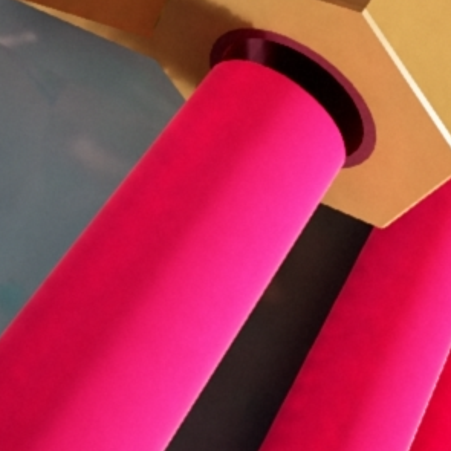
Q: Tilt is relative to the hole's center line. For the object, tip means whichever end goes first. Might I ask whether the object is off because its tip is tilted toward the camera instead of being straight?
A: Yes
